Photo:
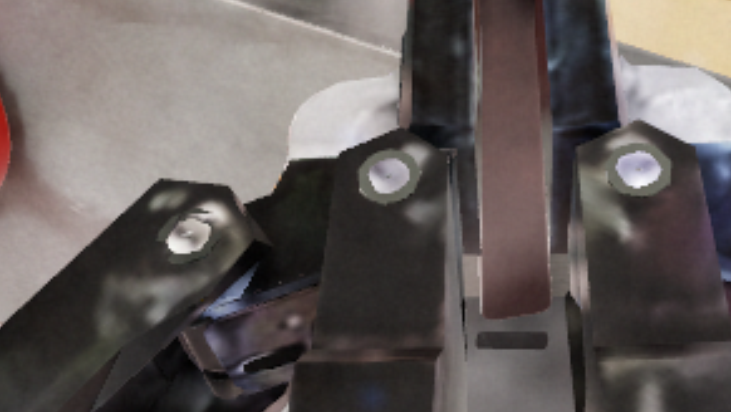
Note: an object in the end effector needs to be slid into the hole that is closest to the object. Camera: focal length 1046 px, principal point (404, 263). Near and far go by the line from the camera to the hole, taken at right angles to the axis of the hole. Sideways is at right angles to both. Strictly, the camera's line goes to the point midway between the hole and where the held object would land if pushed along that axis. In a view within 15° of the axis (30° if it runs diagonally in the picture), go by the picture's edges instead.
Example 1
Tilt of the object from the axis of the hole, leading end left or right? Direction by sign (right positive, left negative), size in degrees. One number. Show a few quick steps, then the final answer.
Leading end at (516, 312)
50 mm back along its center line: (509, 154)
If it were straight, that would be at (446, 167)
The difference has a component of 62.4 px right
At about 6.45 px/mm, that's 62.4 / 6.45 = 9.7 mm
Its back end leans asin(9.7 / 50) = 11° that way, so its leading end points left
=> -11

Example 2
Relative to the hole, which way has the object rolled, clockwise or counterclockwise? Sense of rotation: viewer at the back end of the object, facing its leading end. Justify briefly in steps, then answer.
Across its leading end, its midline runs from (483, 317) to (548, 307)
Matched to the hole, that would run from (483, 309) to (549, 315)
So it's rolled about 16° counterclockwise
=> counterclockwise
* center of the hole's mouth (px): (511, 340)
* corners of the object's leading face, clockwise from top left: (482, 312), (547, 302), (549, 313), (484, 323)
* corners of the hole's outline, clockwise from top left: (477, 331), (548, 332), (547, 349), (474, 348)
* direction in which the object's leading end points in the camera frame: [0.11, 0.53, 0.84]
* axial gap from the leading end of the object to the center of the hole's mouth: 11.1 mm
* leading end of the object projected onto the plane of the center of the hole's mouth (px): (528, 337)
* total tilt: 12 deg
